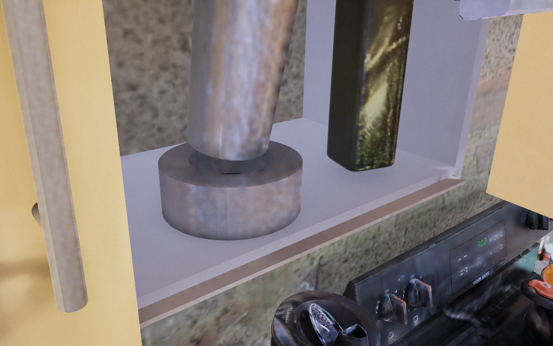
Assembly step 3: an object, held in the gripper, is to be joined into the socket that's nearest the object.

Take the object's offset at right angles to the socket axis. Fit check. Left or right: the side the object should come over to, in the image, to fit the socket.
Right
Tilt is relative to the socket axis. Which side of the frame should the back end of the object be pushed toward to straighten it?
Left
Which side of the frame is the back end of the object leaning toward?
Right
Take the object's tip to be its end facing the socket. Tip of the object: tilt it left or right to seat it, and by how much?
Right by 8°
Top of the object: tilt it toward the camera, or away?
Away
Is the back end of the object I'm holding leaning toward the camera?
Yes.
